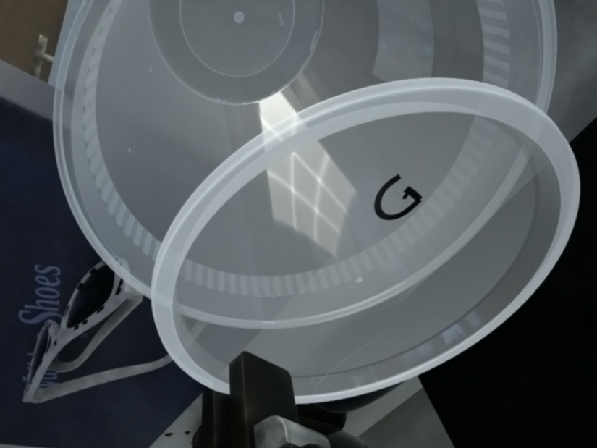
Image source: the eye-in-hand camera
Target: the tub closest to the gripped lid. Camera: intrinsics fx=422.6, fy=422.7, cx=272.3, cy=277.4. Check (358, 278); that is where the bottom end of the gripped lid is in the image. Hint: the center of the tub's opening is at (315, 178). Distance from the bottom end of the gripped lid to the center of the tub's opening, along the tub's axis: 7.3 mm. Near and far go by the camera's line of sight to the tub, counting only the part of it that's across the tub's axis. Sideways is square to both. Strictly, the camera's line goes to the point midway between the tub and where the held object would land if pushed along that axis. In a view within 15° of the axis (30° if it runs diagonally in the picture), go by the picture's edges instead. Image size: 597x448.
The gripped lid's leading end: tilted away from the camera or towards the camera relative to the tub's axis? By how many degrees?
Towards, 2°
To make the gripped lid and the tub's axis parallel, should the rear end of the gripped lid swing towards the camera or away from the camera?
Towards
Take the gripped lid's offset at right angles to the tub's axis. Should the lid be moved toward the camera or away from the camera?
toward the camera
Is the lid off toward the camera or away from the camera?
away from the camera
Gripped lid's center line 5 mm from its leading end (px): (364, 291)
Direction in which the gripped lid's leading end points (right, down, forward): [-0.20, -0.71, 0.67]
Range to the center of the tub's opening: 10.8 cm
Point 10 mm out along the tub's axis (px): (326, 201)
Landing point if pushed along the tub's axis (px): (350, 261)
